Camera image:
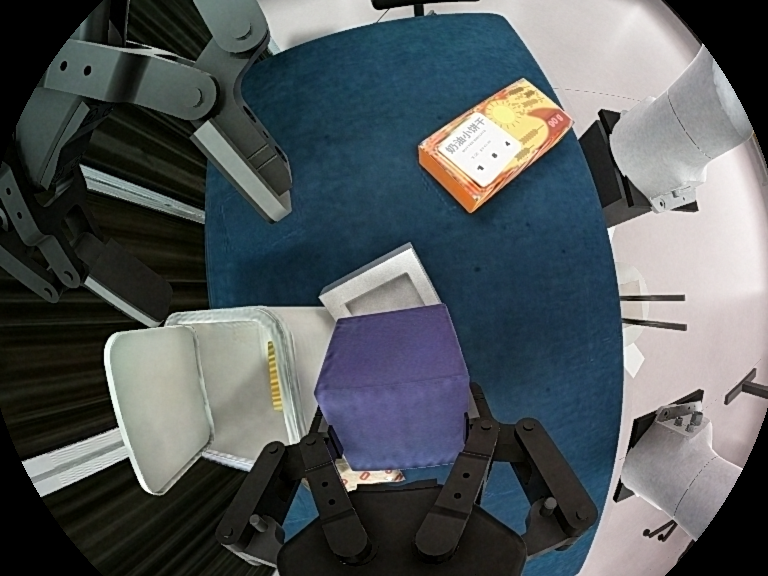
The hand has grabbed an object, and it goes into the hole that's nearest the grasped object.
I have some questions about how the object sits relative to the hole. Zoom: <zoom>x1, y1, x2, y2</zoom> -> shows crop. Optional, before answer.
<zoom>240, 150, 560, 470</zoom>
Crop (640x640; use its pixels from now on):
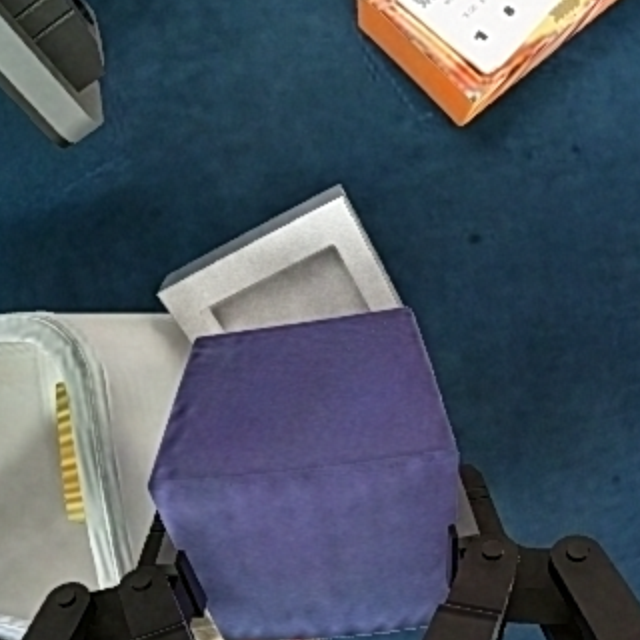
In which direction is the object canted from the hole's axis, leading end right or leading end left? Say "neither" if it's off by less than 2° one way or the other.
neither
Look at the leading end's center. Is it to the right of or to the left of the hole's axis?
Right
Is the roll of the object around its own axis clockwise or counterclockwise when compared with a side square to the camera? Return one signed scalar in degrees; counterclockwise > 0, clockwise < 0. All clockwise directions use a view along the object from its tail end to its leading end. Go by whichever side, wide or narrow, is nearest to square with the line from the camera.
+6.9
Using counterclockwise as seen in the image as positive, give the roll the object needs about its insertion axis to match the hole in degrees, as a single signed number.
19.2
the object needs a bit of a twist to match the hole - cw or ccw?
ccw
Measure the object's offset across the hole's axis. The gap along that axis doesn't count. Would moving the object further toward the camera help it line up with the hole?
No
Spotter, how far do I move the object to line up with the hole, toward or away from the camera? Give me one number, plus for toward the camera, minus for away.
-14.5 mm
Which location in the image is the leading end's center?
(318, 409)
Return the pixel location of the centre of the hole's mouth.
(302, 340)
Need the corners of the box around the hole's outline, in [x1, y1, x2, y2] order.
[198, 242, 401, 422]
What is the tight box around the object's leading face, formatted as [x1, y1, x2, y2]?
[196, 303, 420, 490]
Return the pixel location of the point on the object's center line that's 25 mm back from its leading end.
(319, 458)
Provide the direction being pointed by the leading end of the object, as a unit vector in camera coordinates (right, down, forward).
[0.03, -0.40, 0.92]
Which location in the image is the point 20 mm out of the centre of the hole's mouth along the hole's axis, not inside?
(302, 362)
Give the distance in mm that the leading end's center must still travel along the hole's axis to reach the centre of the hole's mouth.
74.9 mm
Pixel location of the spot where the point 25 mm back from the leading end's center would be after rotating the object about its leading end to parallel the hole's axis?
(320, 457)
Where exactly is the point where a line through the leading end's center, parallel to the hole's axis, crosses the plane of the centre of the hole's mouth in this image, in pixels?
(314, 313)
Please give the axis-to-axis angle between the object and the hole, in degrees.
0.9
